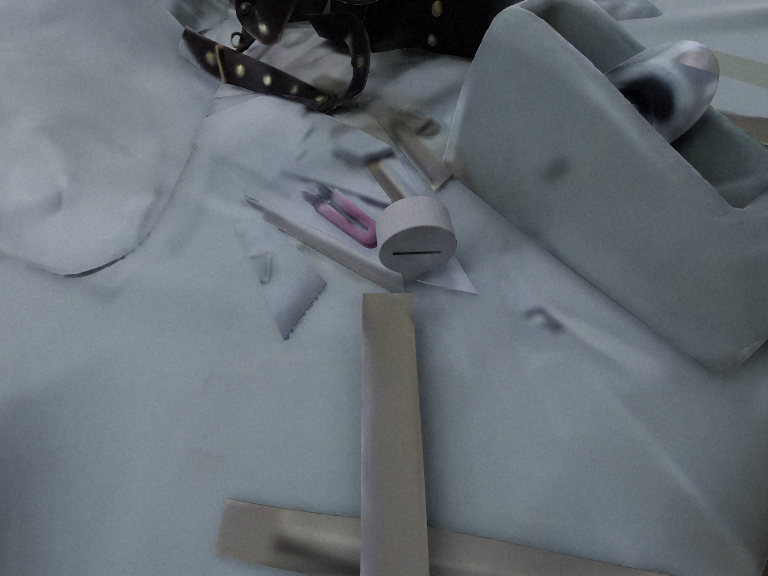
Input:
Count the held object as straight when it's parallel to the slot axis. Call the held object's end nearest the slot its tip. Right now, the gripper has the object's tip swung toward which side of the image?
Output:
Right
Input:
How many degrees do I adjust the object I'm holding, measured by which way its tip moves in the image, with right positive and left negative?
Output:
-4°
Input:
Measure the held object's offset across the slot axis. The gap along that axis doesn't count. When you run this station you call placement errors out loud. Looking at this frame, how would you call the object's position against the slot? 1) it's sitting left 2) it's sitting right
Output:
1
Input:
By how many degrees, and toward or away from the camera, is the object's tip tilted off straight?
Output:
4 degrees, toward the camera.
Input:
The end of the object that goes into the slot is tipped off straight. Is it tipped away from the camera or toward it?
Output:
toward
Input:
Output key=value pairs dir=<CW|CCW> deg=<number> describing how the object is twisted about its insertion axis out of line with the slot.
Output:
dir=CCW deg=5
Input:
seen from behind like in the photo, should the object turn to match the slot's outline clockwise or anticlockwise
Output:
clockwise
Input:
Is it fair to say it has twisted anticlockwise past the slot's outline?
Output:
Yes
